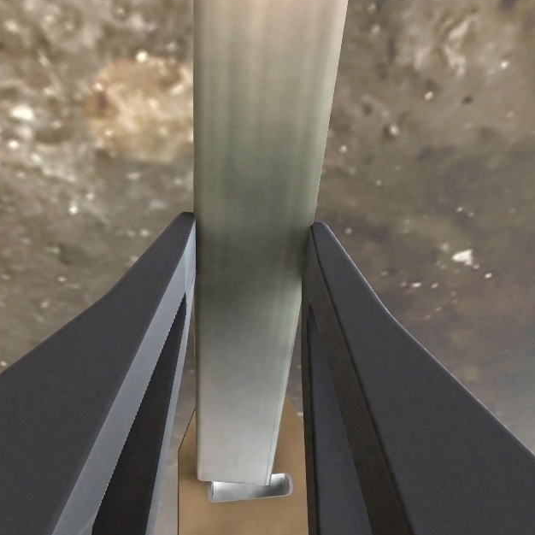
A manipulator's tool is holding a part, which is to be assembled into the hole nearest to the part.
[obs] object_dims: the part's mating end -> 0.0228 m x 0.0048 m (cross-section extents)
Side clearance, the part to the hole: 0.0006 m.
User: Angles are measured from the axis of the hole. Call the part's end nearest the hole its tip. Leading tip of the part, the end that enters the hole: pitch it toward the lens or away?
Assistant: Toward the lens

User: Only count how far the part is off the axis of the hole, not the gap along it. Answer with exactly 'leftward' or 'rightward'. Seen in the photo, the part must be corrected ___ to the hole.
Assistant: rightward

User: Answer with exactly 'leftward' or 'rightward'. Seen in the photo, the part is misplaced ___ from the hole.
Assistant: leftward

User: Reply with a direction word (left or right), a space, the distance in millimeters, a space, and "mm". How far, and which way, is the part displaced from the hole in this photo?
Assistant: left 5.4 mm

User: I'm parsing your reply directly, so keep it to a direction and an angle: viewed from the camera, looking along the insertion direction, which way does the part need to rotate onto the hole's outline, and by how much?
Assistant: counterclockwise 9°

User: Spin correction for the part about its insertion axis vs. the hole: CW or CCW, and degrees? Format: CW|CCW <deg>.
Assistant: CCW 9

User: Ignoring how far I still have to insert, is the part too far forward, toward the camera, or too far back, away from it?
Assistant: It's too far back.
